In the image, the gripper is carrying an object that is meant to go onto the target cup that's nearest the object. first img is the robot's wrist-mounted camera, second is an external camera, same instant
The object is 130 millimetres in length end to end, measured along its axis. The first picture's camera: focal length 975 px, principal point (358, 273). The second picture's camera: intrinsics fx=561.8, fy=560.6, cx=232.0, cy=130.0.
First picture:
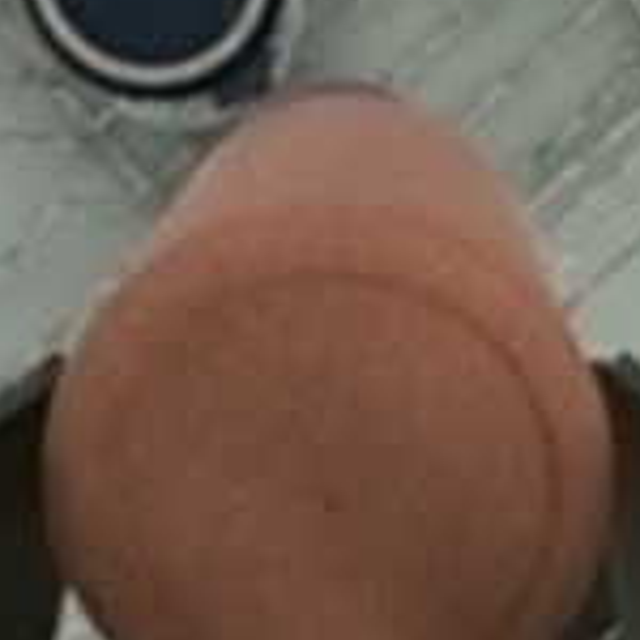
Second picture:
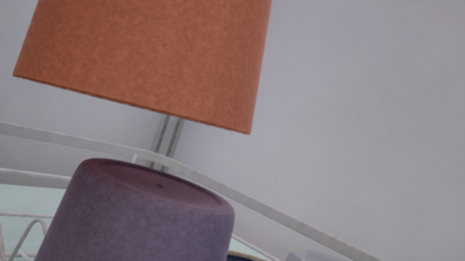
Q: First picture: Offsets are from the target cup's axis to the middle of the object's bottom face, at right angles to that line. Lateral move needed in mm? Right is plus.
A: 2.0 mm
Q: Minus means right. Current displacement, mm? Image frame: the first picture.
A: 2.0 mm
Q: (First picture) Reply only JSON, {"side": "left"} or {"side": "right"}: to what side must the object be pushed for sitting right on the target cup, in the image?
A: {"side": "right"}
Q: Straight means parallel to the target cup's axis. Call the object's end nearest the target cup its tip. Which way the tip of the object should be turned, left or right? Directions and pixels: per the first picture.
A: It should be turned to the left.
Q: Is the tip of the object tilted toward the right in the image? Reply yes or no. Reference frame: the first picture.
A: yes
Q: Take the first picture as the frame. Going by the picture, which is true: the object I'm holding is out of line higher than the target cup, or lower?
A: lower
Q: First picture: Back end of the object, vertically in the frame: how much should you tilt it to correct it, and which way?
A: 4°, up
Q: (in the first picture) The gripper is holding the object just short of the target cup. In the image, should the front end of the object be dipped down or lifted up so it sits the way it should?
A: down
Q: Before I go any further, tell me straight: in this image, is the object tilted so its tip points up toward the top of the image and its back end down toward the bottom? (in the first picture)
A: Yes
